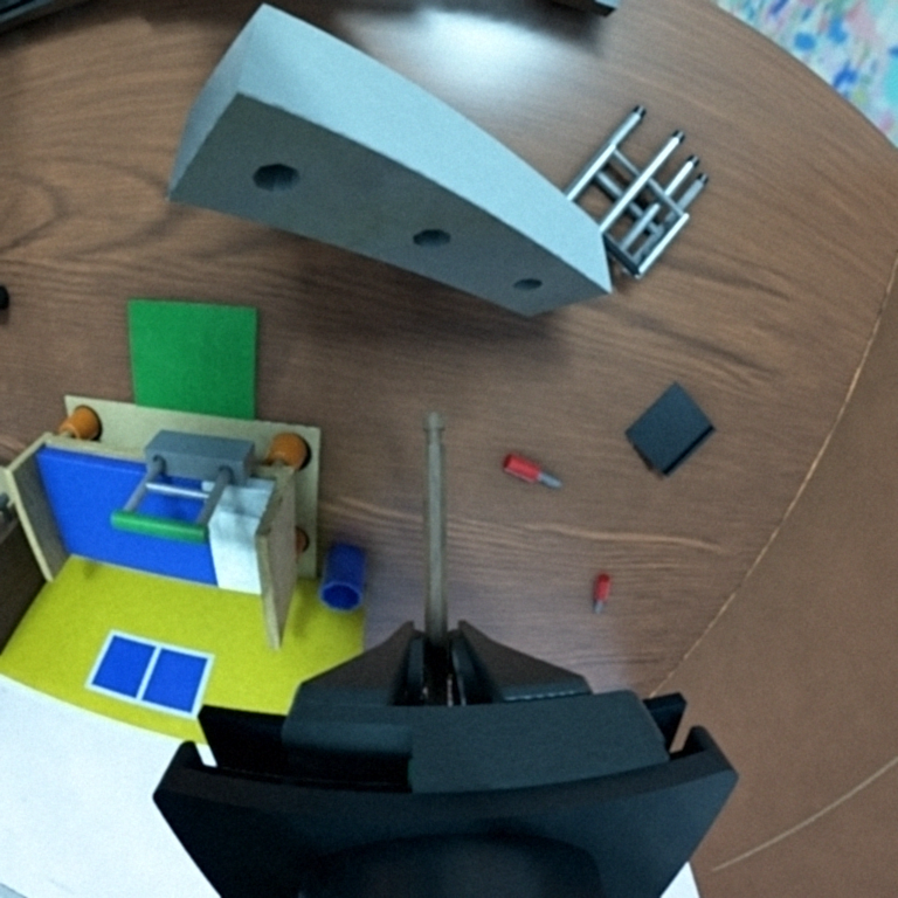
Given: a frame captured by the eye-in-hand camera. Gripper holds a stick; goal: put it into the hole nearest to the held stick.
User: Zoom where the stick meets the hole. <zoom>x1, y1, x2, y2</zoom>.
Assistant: <zoom>240, 150, 620, 530</zoom>
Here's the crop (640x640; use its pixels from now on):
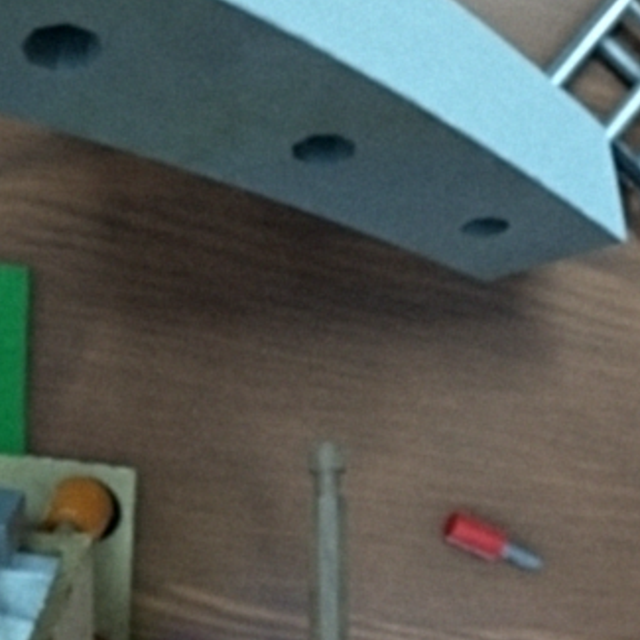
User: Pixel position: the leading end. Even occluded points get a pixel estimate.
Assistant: (327, 442)
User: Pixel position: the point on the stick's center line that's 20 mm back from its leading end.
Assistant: (327, 541)
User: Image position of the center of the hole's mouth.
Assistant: (323, 150)
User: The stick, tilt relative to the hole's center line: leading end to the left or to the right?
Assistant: right
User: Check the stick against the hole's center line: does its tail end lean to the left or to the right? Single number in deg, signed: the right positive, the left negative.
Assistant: -3
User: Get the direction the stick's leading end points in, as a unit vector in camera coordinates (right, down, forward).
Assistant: [-0.01, -1.00, 0.05]
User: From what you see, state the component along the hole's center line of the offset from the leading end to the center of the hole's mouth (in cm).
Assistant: 6.6
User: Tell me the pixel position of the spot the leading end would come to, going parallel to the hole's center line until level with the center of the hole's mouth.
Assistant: (310, 151)
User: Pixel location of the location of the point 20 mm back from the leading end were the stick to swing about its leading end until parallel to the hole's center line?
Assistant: (333, 541)
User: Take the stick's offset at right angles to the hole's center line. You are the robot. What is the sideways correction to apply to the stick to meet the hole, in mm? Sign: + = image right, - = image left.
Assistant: +3 mm
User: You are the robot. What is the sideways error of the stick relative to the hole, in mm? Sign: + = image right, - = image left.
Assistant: -3 mm
